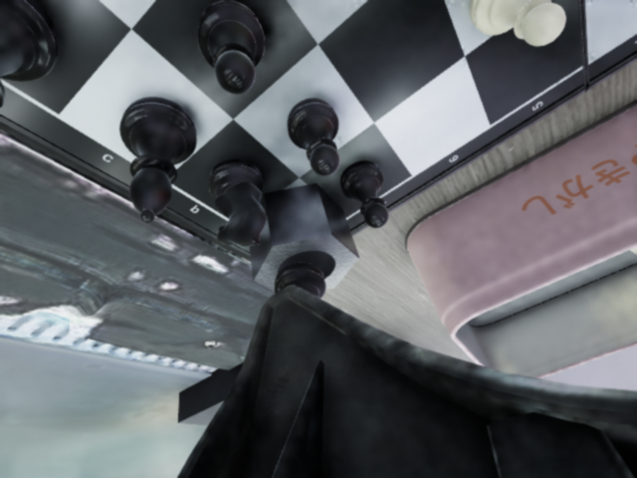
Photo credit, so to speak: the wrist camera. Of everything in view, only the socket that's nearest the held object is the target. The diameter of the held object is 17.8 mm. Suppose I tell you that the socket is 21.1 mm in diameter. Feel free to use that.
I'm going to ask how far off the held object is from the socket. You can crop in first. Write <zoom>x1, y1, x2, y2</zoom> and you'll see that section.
<zoom>240, 220, 370, 350</zoom>
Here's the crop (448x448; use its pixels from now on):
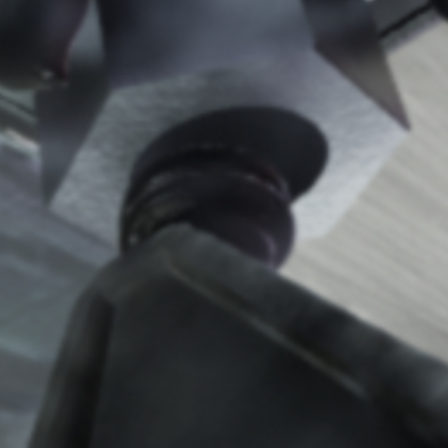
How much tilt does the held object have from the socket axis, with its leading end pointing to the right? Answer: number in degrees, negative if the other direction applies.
+4
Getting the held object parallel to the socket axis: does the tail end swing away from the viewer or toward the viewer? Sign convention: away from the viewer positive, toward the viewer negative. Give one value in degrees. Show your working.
If it were straight, the held object would be seen about 57° from end-on
It's seen about 47° from end-on
Its tail end leans 57 - 47 = 10° toward the viewer, so its leading end points away from the viewer
Answer: +10
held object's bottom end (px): (204,204)
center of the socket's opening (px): (230,170)
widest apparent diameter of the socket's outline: 202 px
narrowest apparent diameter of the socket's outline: 116 px
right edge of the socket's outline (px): (329,149)
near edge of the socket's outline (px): (218,109)
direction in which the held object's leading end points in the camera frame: [-0.12, -0.64, 0.76]
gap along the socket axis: 3.5 mm
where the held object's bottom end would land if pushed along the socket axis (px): (198,176)
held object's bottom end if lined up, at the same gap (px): (236,198)
